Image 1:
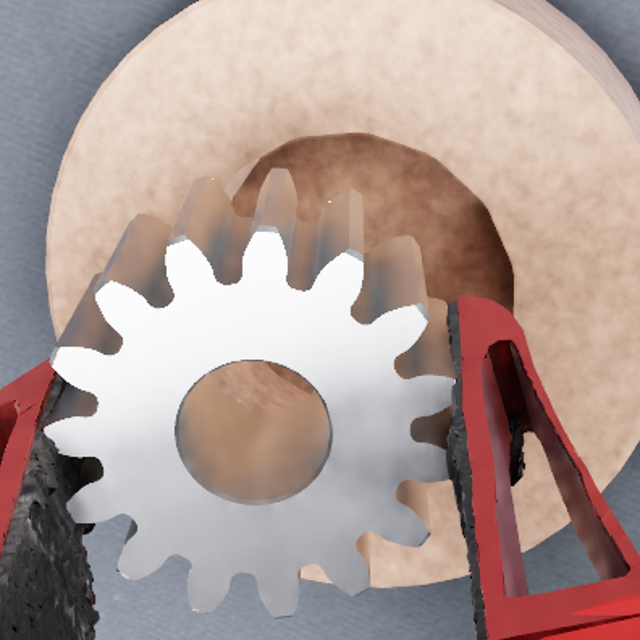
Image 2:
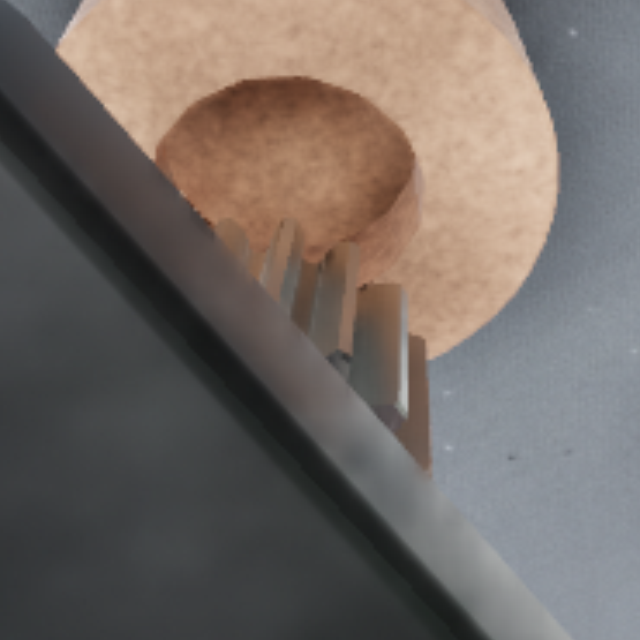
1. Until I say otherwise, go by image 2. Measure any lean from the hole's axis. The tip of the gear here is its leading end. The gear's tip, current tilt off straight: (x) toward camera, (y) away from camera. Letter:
y
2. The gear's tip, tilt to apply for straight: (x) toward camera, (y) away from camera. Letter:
x
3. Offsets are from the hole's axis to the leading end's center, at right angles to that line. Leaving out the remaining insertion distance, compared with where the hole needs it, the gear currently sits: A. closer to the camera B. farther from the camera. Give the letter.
B
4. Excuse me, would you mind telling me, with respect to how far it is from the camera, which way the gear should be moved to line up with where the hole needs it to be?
Nearer the camera
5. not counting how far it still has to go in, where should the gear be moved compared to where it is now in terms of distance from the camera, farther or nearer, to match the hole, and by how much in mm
nearer, 4 mm
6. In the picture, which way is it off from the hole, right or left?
left
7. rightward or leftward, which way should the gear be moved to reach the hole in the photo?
rightward
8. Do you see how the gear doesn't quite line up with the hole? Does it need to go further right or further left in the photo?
It needs to go further right.
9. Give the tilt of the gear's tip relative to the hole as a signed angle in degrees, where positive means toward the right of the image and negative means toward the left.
+5°
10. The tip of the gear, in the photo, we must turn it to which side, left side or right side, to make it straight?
left
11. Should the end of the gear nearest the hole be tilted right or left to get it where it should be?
left
